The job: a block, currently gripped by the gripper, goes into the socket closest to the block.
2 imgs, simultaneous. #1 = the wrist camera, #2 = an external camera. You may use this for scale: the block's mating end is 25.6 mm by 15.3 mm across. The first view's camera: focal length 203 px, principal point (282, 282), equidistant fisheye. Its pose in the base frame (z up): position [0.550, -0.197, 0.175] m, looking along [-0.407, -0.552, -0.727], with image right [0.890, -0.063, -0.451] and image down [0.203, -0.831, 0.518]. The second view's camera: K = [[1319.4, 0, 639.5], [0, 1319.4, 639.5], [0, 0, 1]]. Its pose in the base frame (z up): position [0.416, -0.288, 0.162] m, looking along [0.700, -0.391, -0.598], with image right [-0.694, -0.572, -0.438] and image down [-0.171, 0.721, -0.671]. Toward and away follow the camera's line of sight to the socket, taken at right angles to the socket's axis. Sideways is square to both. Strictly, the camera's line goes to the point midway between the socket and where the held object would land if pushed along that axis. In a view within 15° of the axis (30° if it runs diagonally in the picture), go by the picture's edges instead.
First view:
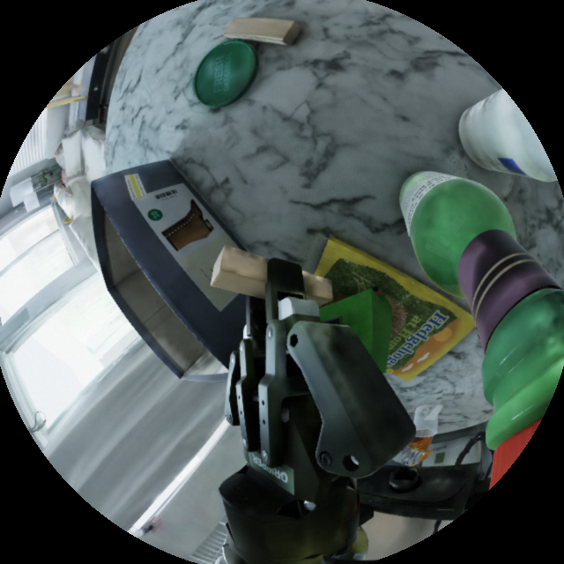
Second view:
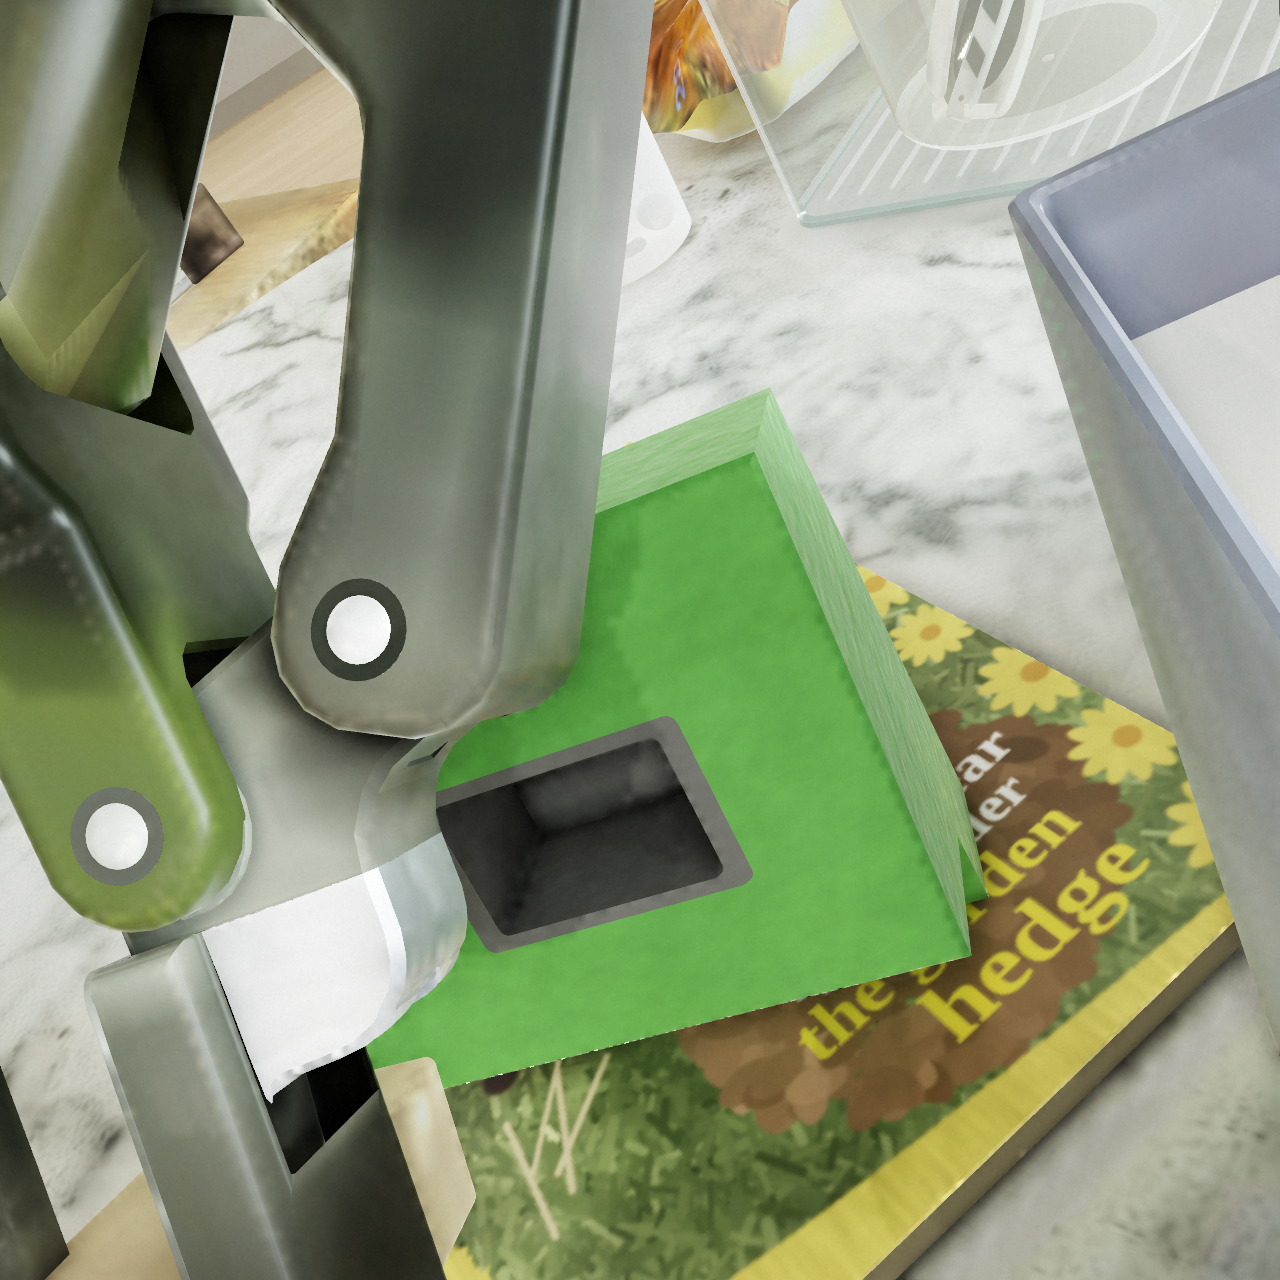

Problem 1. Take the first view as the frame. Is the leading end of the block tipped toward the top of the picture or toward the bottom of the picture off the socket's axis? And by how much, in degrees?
21° up
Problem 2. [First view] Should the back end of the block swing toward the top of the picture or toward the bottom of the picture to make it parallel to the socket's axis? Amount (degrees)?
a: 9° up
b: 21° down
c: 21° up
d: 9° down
c
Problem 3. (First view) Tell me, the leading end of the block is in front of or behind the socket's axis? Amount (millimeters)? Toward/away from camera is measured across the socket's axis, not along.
11.4 mm in front
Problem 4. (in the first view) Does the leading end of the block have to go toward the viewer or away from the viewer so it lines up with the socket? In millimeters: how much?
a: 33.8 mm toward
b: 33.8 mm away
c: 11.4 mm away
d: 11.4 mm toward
c
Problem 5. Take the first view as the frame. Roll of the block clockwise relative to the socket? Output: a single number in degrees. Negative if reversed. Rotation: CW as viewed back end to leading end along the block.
6
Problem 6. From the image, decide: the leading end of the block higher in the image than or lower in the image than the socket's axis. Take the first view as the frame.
higher
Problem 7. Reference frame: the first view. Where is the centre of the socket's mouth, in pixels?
(324, 331)
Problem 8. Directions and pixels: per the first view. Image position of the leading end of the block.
(320, 295)
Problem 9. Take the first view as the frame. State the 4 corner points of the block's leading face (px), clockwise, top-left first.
(310, 291), (332, 279), (333, 300), (310, 310)
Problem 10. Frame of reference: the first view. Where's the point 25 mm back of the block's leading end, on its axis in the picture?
(291, 288)
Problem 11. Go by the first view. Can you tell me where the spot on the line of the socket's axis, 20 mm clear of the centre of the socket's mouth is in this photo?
(309, 320)
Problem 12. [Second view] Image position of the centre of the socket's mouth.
(576, 842)
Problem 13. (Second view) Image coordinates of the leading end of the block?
(338, 1154)
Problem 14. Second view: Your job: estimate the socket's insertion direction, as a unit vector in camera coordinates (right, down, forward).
[0.15, -0.43, 0.89]
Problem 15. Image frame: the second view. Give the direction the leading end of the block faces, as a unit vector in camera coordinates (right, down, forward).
[0.10, -0.07, 0.99]
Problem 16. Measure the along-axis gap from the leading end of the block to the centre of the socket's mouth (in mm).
34.6
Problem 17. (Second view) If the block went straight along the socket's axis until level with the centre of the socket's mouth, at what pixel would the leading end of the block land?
(439, 934)
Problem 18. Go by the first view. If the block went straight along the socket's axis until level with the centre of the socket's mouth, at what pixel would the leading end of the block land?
(347, 318)
